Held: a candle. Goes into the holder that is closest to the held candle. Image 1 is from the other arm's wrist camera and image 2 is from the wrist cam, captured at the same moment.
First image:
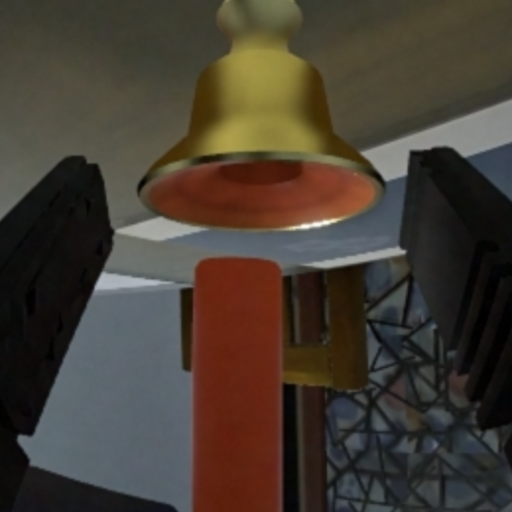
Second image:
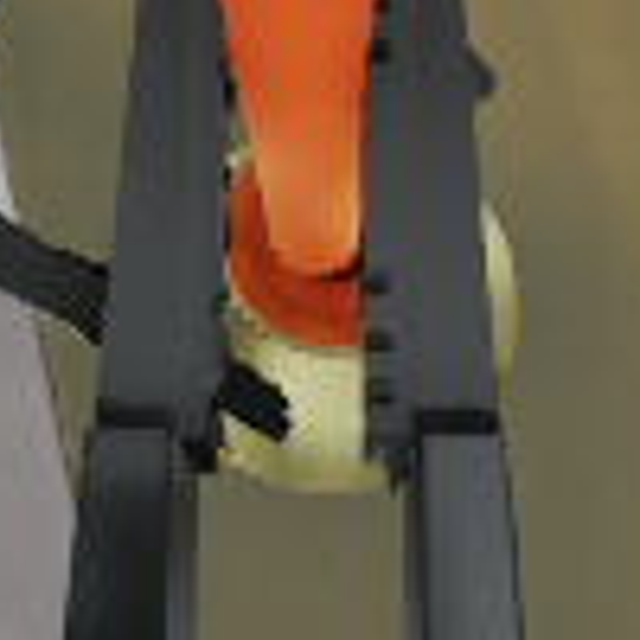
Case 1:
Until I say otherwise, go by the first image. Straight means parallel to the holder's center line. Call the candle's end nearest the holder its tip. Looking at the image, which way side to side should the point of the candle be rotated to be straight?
Left
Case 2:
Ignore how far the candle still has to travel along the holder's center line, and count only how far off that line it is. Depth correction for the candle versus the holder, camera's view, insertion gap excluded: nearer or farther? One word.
farther
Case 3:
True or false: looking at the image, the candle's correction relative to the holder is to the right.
True
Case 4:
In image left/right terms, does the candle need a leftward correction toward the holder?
No
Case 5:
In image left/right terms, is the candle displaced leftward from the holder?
Yes
